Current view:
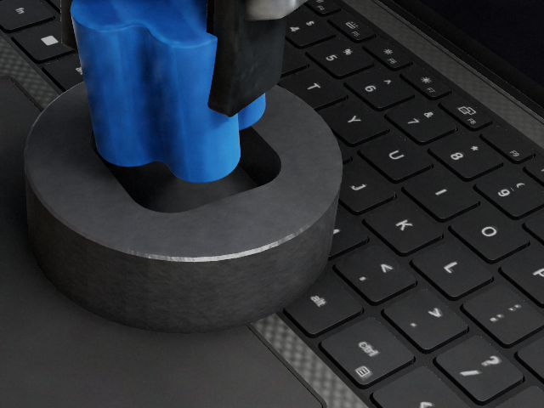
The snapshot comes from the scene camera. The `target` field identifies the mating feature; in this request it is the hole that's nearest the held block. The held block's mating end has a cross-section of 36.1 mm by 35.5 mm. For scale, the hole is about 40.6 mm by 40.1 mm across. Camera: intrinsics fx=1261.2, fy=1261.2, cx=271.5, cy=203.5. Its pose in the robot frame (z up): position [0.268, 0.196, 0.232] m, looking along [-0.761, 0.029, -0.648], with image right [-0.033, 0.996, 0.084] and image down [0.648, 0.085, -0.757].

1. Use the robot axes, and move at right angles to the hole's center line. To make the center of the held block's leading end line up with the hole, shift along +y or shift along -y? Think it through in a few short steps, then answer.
Move right ≈ 1.1 mm, along [-0.06, 1.00, 0.00]
Move farther from the camera ≈ 3.4 mm, along [-1.00, -0.06, 0.00]
y: 1.1 × 1.0 + 3.4 × -0.06 = 0.9 mm
=> +y
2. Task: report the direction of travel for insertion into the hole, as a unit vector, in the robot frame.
[0.00, 0.00, -1.00]
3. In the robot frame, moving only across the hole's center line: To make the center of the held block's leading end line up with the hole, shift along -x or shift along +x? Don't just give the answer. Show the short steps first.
Move right ≈ 1.1 mm, along [-0.06, 1.00, 0.00]
Move farther from the camera ≈ 3.4 mm, along [-1.00, -0.06, 0.00]
x: 1.1 × -0.06 + 3.4 × -1.0 = -3.5 mm
=> -x
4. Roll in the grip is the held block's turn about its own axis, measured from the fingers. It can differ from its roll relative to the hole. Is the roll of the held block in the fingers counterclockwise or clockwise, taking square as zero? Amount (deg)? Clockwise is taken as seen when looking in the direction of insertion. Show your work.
Across its bottom, its midline runs from (115, 109) to (251, 139)
Square in the fingers, that would run from (124, 98) to (242, 151)
So it's rolled about 14° counterclockwise
=> 14° counterclockwise
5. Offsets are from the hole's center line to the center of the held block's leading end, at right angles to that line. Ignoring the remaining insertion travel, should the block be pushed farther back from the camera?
Yes.
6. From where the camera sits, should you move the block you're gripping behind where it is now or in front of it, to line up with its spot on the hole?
Behind
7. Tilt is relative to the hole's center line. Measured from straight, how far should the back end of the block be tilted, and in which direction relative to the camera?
6°, away from the camera
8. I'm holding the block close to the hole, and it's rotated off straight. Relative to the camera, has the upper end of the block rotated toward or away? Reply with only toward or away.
toward
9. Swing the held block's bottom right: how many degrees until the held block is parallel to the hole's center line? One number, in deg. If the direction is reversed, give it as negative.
-7
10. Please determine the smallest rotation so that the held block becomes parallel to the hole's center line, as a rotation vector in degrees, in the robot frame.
[-6, -6, 0]
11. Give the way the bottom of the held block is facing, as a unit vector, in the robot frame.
[-0.11, 0.11, -0.99]
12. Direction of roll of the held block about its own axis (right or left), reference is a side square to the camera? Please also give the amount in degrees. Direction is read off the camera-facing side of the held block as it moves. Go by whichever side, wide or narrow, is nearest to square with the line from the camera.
26° left
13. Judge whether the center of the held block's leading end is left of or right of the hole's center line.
Left
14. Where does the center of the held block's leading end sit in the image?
(182, 124)
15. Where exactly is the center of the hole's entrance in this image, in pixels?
(185, 150)
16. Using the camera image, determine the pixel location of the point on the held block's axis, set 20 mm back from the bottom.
(175, 60)
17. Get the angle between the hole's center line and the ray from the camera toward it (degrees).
52
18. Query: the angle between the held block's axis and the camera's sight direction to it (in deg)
47
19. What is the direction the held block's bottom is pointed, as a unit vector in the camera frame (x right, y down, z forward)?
[0.03, 0.68, 0.73]
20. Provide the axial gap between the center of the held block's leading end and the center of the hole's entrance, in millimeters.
10.9
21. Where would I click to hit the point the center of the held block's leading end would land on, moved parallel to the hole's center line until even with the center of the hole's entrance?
(180, 159)
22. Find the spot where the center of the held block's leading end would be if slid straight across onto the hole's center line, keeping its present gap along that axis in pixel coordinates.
(187, 116)
